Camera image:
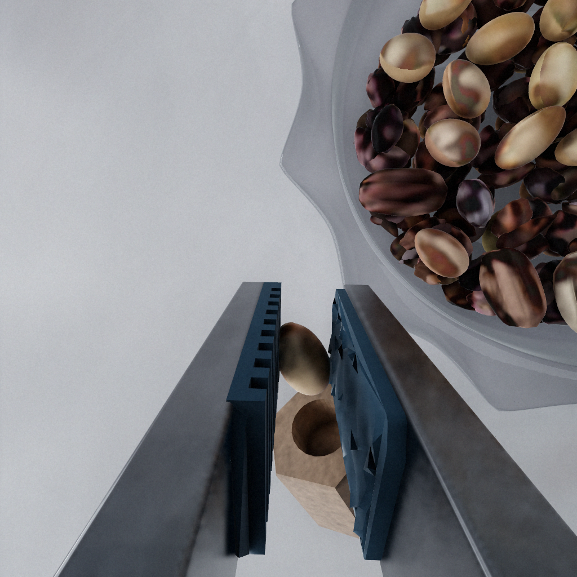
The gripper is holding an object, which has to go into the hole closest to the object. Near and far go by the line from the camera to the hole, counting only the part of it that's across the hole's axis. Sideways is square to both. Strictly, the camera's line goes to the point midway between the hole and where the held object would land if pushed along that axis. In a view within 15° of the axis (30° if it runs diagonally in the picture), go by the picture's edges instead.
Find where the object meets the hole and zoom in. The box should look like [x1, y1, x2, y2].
[220, 280, 410, 470]
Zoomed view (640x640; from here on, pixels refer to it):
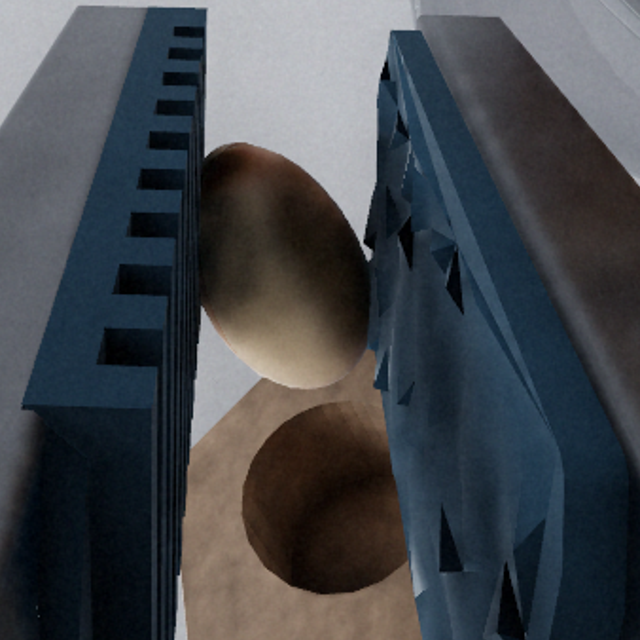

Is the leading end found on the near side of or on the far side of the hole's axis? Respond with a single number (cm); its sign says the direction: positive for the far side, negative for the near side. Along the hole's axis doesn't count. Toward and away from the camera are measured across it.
-0.2

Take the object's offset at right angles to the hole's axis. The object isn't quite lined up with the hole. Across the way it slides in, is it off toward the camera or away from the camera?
toward

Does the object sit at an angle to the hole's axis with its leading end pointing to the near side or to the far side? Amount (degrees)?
7° to the near side

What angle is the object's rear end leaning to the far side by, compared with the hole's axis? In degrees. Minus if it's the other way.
7

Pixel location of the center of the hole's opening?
[334, 491]

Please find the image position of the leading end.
[323, 368]

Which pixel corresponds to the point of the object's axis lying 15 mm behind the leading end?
[252, 212]

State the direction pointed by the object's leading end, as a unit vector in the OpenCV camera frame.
[0.37, 0.85, 0.37]

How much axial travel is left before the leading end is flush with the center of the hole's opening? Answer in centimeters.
1.6 cm

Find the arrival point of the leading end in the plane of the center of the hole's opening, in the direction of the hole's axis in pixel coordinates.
[388, 486]

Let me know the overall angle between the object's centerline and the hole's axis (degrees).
8

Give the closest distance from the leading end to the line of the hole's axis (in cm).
0.5
